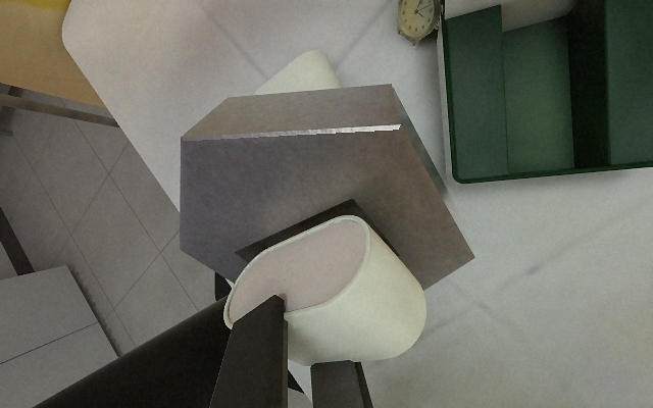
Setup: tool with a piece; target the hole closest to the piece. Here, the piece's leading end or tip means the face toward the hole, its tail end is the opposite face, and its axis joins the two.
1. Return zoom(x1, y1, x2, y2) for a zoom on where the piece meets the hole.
zoom(190, 90, 500, 400)
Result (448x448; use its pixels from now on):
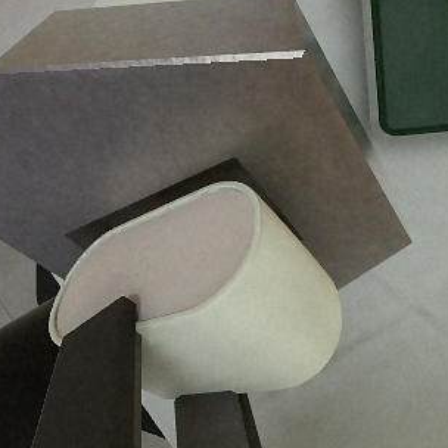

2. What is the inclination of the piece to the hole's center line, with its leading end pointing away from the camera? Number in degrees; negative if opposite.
0

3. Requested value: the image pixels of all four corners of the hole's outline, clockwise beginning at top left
(63, 235), (235, 155), (305, 240), (139, 289)

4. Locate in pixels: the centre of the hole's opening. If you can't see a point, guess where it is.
(176, 237)

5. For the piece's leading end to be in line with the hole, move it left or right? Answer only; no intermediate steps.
left

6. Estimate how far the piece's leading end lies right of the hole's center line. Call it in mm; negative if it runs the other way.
+7.2

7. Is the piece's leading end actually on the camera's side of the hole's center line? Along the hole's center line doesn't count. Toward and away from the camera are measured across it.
yes

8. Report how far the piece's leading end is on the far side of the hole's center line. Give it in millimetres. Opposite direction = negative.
-4.1

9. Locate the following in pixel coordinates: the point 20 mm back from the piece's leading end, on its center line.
(187, 299)

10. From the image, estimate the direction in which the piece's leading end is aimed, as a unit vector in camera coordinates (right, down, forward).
[0.13, -0.66, 0.74]

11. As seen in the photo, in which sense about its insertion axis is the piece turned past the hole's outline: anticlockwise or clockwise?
anticlockwise

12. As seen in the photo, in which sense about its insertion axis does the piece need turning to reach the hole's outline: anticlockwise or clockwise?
clockwise

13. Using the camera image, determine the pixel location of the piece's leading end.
(196, 244)

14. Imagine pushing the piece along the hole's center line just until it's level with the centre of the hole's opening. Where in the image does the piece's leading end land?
(198, 234)

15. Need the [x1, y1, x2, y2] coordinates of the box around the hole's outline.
[63, 155, 305, 289]
